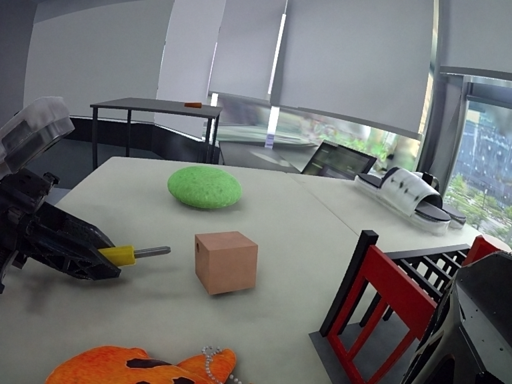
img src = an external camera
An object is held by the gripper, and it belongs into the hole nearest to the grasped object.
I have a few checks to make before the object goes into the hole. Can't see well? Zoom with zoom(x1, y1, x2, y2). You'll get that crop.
zoom(140, 190, 240, 290)
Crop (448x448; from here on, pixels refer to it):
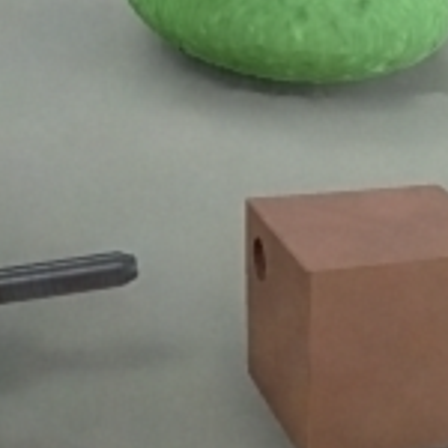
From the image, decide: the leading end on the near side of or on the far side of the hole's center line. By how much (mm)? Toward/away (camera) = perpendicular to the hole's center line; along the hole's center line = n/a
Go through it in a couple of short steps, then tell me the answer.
Leading end at (137, 266), hole at (259, 259)
Gap along the axis ≈ 21.2 mm
Pushed straight in, it lands at (258, 256)
Its miss has a component of 0.5 px to the far side
Scale that way ≈ 1.43 px/mm
Offset = 0.5 / 1.43 = 0.3 mm
Answer: Far side, 0.3 mm
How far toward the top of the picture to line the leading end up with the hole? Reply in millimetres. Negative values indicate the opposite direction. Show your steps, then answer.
Leading end at (137, 266), hole at (259, 259)
Gap along the axis ≈ 21.2 mm
Pushed straight in, it lands at (258, 256)
Its miss has a component of 2.6 px toward the top of the picture
Scale that way ≈ 5.81 px/mm
Offset = 2.6 / 5.81 = 0.4 mm
Answer: -0.4
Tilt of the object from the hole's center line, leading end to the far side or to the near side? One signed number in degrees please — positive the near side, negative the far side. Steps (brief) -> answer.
If it were straight, the object would be seen about 82° from end-on
It's seen about 89° from end-on
Its tail end leans 89 - 82 = 7° to the far side, so its leading end points to the near side
Answer: 7
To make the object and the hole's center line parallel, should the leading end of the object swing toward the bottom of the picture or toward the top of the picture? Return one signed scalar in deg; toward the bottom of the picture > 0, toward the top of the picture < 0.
5
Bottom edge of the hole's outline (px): (261, 282)
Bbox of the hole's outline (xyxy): [253, 236, 265, 282]
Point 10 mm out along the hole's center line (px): (202, 264)
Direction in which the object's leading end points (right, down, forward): [0.92, -0.12, 0.37]
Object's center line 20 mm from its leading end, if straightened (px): (19, 273)
